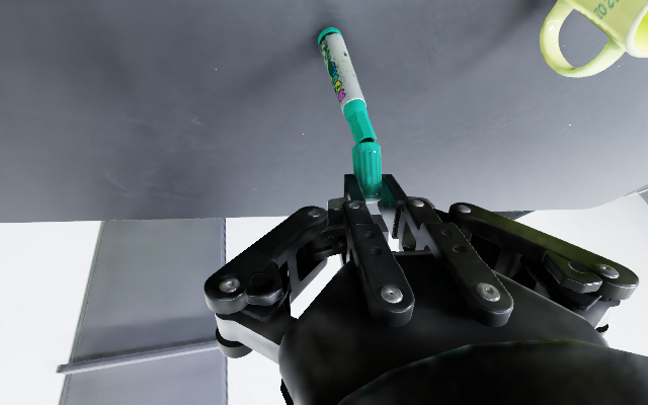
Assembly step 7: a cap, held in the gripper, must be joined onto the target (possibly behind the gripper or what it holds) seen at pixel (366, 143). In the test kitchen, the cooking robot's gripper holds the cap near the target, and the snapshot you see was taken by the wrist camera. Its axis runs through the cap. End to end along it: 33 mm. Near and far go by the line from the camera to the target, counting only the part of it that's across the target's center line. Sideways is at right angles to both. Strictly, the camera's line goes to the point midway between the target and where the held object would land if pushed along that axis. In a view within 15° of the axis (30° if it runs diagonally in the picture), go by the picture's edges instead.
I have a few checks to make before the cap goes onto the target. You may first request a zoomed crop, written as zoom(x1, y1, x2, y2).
zoom(310, 120, 420, 230)
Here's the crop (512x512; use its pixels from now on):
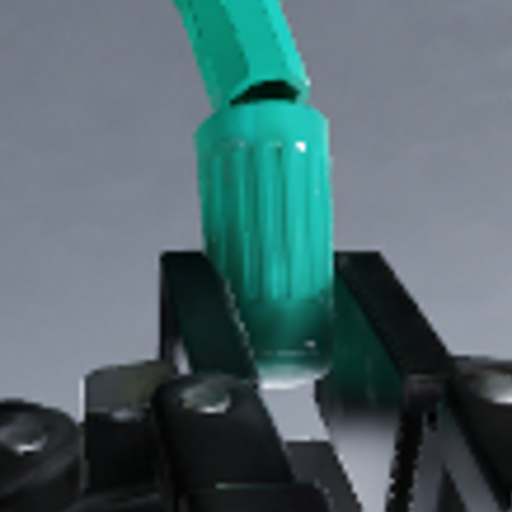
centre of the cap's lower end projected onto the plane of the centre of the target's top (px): [249, 100]
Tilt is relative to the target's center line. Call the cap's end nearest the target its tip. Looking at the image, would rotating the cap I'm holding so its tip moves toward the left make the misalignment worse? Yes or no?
No
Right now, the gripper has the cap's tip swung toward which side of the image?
Right
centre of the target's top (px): [263, 105]
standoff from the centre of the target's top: 0.0052 m
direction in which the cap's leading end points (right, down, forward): [-0.02, -0.97, 0.25]
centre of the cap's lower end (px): [259, 130]
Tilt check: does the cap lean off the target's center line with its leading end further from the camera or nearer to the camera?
nearer
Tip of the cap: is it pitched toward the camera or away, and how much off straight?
Toward, 12°
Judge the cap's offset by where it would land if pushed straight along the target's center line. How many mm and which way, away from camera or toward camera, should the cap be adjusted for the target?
2.1 mm away from the camera.
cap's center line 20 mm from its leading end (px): [269, 277]
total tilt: 18°
